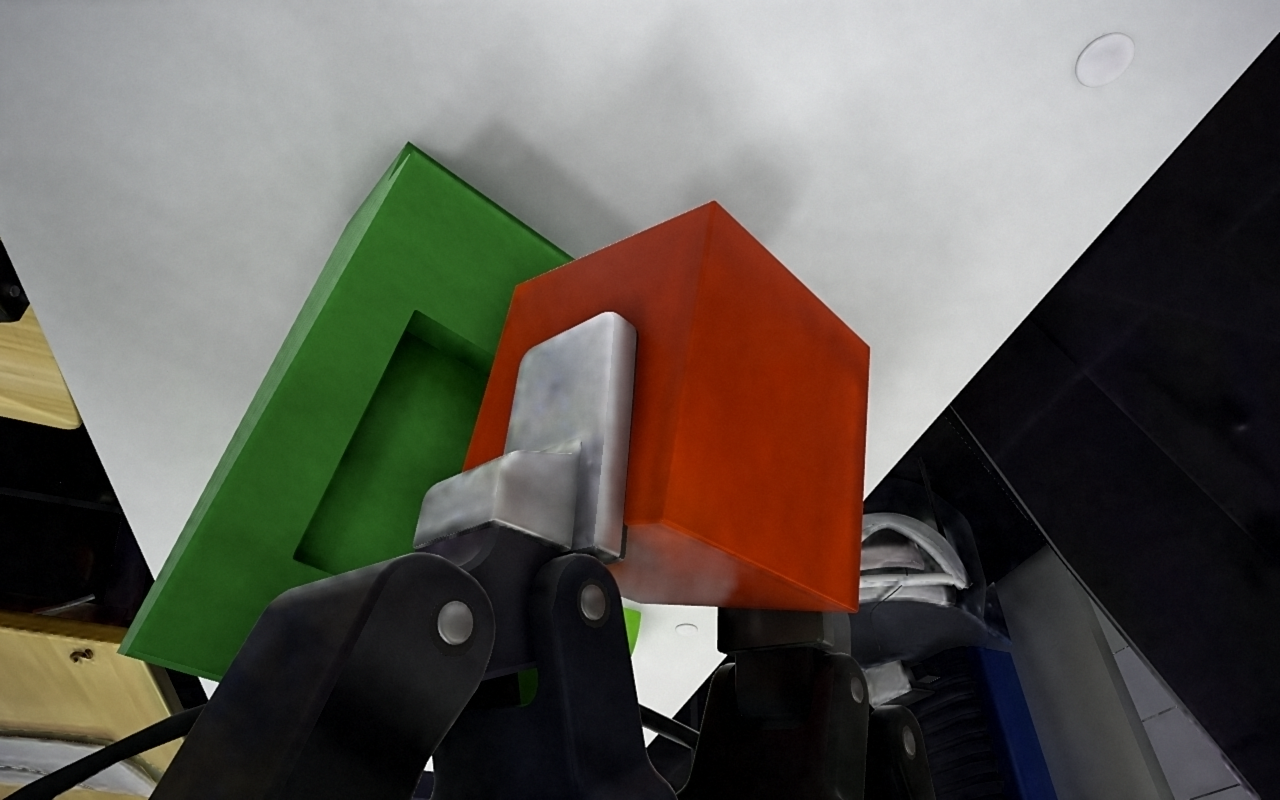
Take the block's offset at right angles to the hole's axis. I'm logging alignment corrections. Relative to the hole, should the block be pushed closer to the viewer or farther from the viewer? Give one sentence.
It should be pushed closer to the viewer.
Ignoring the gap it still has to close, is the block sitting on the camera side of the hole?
No
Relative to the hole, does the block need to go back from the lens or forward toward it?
Forward toward the lens, 17.3 mm.
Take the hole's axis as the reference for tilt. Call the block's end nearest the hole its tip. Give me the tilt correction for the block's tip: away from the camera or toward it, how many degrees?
Away from the camera, 6°
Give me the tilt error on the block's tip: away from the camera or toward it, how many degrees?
Toward the camera, 6°
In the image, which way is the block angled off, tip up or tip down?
Tip up
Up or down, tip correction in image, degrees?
Down 6°
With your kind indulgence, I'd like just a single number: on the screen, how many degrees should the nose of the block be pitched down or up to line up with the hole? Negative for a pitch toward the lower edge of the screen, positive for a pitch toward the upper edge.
-6°
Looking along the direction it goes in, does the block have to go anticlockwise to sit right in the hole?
No
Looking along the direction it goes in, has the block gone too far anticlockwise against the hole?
Yes
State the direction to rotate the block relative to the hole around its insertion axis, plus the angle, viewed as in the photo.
clockwise, 6°
